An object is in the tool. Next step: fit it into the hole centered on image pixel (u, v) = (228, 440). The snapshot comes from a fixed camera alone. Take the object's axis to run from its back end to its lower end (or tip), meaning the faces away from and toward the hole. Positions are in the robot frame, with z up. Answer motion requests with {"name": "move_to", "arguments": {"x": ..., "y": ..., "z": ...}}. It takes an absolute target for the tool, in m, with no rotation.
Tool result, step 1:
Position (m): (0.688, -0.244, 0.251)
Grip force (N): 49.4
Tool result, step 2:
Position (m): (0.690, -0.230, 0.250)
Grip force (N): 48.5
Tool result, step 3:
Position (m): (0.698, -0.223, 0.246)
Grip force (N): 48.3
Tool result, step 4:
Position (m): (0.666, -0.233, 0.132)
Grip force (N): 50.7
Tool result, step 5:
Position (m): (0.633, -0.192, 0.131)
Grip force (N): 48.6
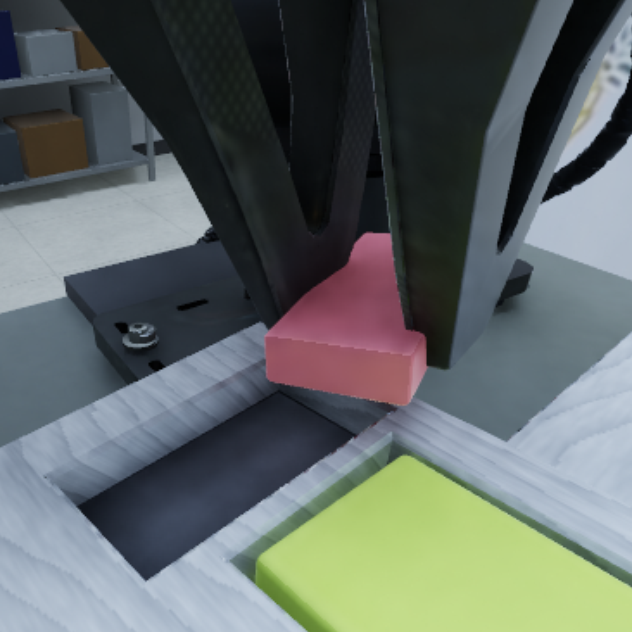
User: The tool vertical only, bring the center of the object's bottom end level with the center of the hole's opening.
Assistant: {"name": "move_to", "arguments": {"x": 0.633, "y": -0.192, "z": 0.123}}
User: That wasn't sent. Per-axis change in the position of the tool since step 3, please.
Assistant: (-0.065, 0.031, -0.115)
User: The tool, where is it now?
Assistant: (0.633, -0.192, 0.131)
